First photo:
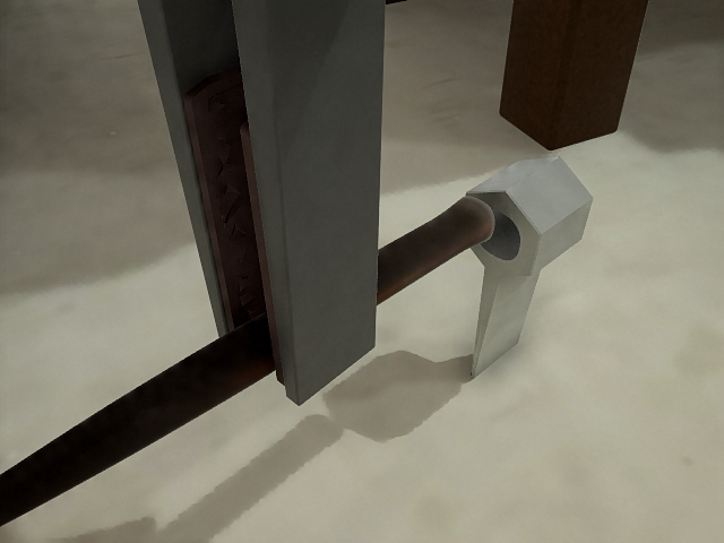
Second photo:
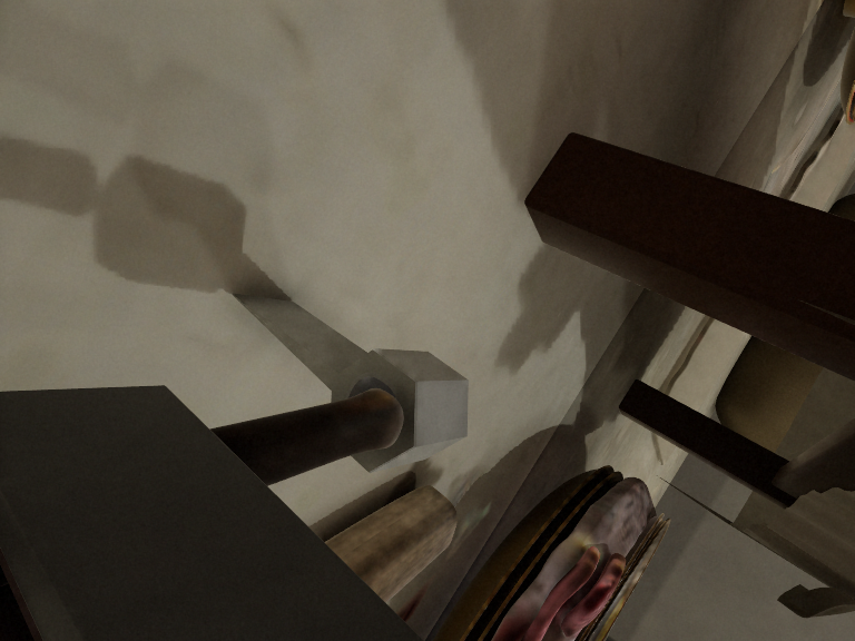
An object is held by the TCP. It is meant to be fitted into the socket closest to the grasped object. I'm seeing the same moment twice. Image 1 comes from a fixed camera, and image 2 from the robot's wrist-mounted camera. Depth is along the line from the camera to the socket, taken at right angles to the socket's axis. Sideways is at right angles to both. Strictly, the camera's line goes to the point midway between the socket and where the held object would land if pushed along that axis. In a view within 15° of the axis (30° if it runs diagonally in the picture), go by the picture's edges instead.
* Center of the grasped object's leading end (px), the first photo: (477, 217)
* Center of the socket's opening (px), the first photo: (497, 234)
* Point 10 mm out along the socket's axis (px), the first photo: (471, 251)
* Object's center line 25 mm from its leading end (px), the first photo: (411, 256)
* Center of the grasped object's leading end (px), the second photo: (382, 417)
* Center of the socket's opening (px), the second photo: (370, 410)
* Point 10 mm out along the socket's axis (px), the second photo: (339, 413)
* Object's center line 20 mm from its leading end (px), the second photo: (315, 436)
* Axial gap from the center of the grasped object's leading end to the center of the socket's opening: 5.3 mm
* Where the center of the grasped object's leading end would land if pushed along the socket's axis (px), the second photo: (397, 415)
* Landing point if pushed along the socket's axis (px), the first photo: (491, 208)
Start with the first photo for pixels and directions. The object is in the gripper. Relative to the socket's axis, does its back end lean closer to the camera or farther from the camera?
Closer
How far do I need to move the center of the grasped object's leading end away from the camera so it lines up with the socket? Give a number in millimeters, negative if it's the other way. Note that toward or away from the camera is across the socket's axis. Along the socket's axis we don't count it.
3.4
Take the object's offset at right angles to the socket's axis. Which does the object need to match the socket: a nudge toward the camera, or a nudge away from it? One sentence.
It needs a nudge away from the camera.
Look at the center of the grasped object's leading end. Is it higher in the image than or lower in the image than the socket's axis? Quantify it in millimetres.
6.2 mm higher
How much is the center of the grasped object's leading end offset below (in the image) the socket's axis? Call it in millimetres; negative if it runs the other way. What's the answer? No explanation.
-6.2
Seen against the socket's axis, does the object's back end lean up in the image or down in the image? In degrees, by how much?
1° up
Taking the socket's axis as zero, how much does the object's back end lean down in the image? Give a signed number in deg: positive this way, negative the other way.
-1
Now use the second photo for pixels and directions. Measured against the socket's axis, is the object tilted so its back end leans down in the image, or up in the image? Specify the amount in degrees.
6° down
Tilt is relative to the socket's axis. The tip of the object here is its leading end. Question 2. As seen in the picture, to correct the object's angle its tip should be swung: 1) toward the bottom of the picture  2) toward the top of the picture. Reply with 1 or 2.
1
